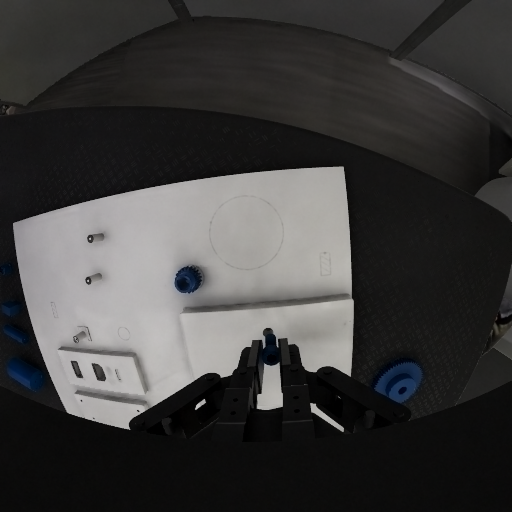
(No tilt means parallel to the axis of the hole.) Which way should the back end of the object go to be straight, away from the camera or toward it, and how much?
Toward the camera, 4 degrees.
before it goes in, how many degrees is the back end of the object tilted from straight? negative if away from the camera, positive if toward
-4°
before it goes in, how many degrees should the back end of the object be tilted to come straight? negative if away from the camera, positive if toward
+4°
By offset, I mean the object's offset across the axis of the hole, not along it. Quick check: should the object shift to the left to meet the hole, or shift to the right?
It should shift to the left.
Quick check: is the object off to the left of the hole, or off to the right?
It's off to the right.
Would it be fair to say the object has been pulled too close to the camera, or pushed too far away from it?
pulled
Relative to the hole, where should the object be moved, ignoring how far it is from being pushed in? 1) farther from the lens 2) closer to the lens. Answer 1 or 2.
1
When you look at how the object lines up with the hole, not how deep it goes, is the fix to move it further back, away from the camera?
Yes
